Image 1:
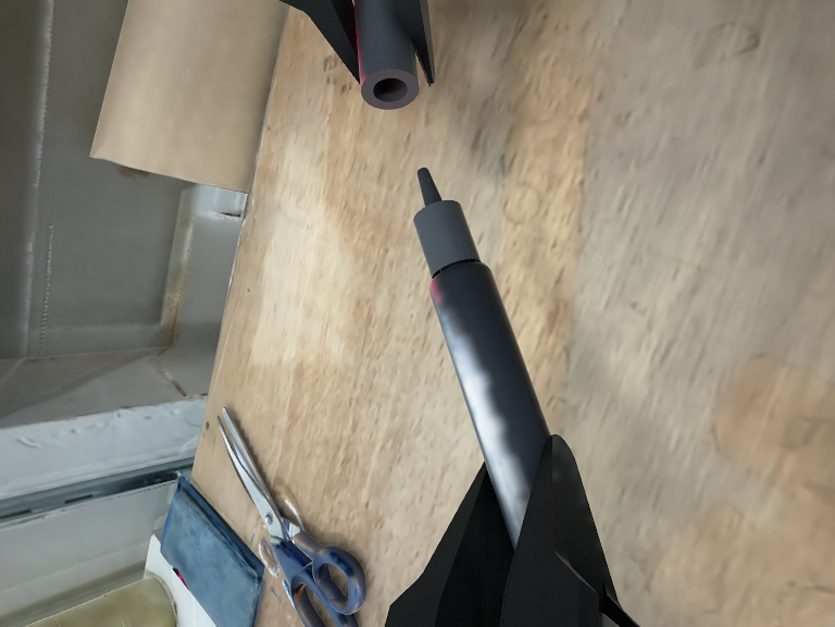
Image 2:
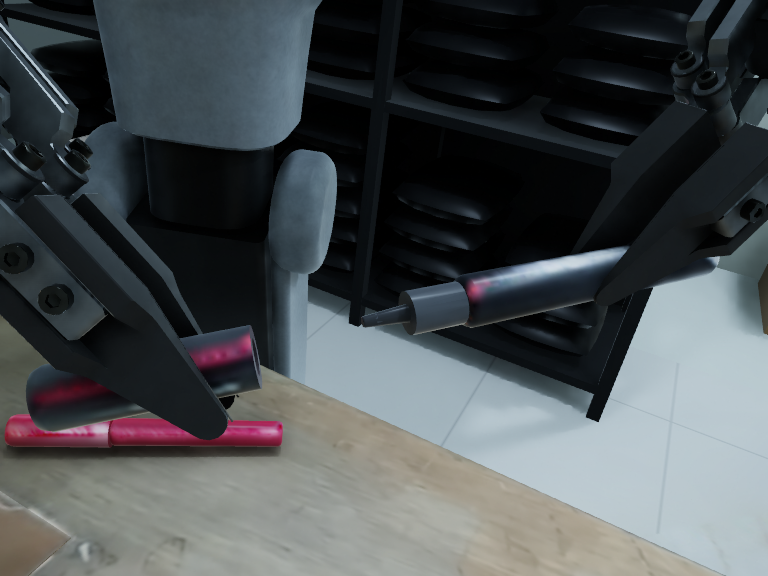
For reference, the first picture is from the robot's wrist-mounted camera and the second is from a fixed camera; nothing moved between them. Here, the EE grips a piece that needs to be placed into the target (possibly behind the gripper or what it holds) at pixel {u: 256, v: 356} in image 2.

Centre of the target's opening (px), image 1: (390,90)
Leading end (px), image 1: (422,170)
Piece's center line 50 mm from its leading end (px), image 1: (489,366)
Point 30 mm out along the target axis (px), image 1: (400,192)
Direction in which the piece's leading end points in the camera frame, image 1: [-0.28, -0.91, 0.31]
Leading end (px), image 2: (362,322)
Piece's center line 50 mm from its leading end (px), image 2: (530,288)
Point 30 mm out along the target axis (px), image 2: (379,332)
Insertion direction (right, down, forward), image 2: [-0.97, 0.18, -0.14]
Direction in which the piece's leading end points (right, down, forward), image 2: [-0.93, 0.17, -0.33]
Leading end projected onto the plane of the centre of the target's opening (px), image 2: (255,343)
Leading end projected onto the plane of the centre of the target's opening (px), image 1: (411,78)

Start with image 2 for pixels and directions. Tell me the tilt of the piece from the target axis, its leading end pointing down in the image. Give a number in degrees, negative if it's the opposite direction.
0

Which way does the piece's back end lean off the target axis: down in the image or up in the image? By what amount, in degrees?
0°

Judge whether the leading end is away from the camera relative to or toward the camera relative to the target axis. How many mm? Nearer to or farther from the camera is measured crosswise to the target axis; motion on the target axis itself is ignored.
Away, 6.1 mm

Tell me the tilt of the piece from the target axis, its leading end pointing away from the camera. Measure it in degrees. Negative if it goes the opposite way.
-11

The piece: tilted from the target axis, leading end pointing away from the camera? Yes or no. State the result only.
No

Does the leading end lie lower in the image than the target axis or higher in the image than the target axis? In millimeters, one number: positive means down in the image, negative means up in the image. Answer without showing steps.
-3.2

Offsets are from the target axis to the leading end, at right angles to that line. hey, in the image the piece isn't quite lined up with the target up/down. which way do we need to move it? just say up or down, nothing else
down
